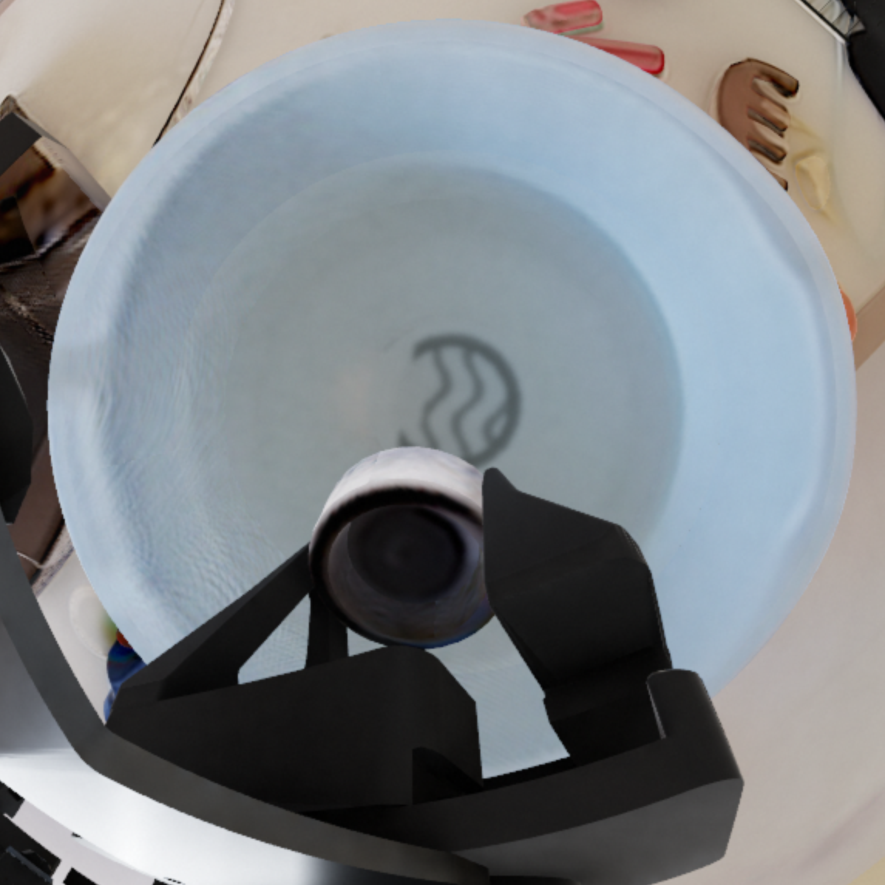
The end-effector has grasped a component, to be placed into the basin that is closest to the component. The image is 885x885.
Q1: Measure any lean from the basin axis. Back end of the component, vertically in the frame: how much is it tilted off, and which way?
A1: 10.7°, down

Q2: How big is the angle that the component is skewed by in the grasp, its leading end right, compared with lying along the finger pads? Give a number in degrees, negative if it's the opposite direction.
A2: 0.0

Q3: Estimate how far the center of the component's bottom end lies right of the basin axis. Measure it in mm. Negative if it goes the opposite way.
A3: -6

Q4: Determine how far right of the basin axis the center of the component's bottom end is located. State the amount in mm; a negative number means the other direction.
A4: -6

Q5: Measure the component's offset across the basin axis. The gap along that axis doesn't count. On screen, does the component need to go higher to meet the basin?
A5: Yes

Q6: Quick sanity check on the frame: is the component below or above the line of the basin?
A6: Below

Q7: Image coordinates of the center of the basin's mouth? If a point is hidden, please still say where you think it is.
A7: (436, 433)

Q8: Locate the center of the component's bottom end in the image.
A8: (415, 536)

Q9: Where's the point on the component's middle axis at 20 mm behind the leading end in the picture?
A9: (407, 573)

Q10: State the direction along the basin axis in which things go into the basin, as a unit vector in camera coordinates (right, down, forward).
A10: [0.03, -0.18, 0.98]

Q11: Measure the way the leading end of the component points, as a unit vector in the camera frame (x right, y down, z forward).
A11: [0.05, -0.36, 0.93]

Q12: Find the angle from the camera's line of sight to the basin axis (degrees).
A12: 6.8°

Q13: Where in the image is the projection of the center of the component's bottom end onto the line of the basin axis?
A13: (436, 435)
